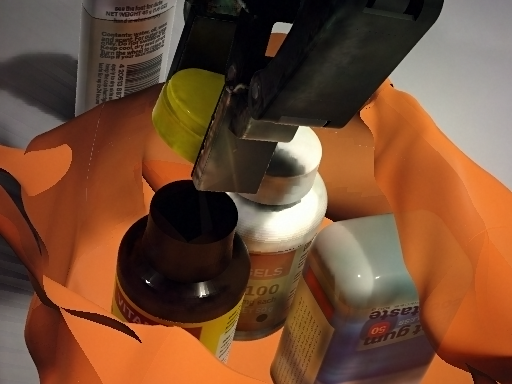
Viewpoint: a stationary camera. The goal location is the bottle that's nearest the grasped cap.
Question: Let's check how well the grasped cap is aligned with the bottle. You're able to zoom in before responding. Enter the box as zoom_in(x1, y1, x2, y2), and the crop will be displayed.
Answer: zoom_in(70, 50, 340, 320)
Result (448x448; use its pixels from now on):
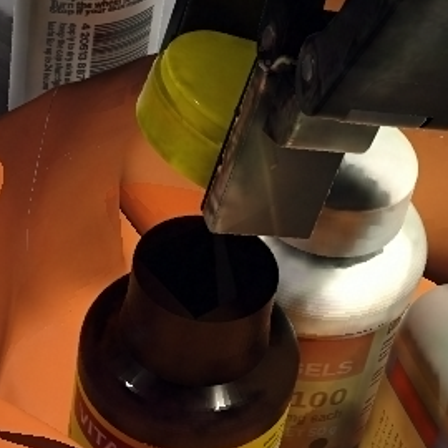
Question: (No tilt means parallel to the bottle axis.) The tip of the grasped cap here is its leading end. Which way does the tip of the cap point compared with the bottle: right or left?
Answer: Left
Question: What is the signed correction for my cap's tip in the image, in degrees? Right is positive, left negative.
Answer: 16°
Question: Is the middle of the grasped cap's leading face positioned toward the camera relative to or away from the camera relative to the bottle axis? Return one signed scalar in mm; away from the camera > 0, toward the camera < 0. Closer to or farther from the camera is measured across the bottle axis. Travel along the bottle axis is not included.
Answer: +1
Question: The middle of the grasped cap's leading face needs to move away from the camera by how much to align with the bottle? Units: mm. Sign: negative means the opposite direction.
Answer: -1
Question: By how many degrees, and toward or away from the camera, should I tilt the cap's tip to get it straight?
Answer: 12 degrees, away from the camera.
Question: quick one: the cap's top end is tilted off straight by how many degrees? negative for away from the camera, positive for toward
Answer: -12°
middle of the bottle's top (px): (206, 267)
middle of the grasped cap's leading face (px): (228, 144)
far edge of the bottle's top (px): (216, 216)
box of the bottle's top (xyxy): [132, 215, 279, 322]
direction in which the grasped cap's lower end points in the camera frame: [-0.45, 0.74, 0.50]
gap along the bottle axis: 35 mm
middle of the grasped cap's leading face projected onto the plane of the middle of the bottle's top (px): (204, 264)
